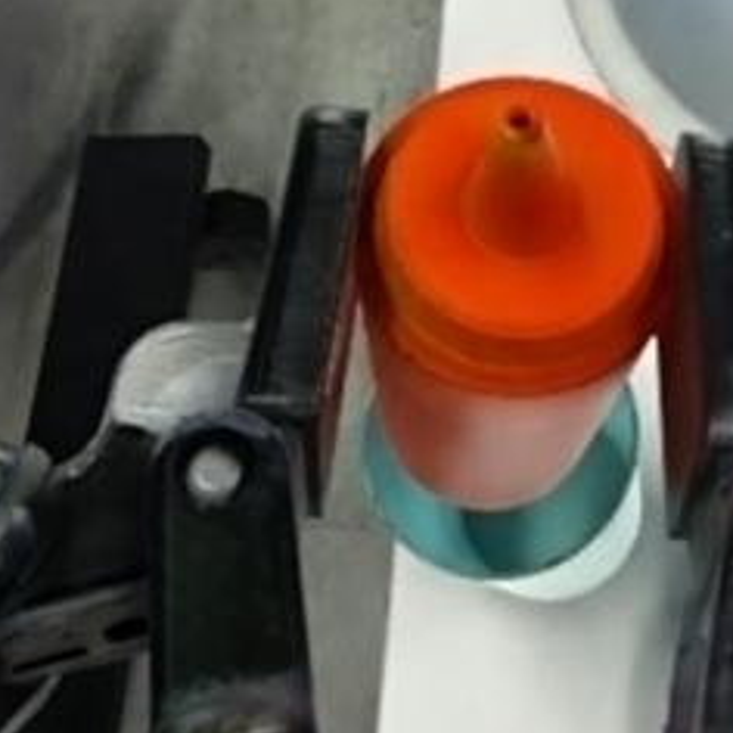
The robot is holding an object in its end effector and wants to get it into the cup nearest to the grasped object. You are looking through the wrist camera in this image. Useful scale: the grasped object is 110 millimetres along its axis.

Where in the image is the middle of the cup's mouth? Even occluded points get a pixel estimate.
(496, 432)
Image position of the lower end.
(486, 400)
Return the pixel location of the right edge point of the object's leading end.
(593, 400)
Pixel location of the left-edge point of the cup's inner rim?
(364, 436)
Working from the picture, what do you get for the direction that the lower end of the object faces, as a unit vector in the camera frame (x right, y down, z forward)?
[-0.04, 0.40, 0.92]
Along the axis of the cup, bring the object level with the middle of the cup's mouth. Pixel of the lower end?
(498, 417)
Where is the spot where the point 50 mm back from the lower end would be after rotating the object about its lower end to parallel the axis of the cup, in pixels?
(421, 306)
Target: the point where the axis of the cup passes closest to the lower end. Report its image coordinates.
(484, 415)
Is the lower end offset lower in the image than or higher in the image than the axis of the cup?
Higher
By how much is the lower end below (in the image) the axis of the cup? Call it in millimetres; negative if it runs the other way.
-2.4
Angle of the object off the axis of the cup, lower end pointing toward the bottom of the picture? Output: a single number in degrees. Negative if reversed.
-1.7
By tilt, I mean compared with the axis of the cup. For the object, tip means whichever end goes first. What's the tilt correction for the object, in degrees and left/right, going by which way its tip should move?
11.7° right
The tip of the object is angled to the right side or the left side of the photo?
It is angled to the left side.
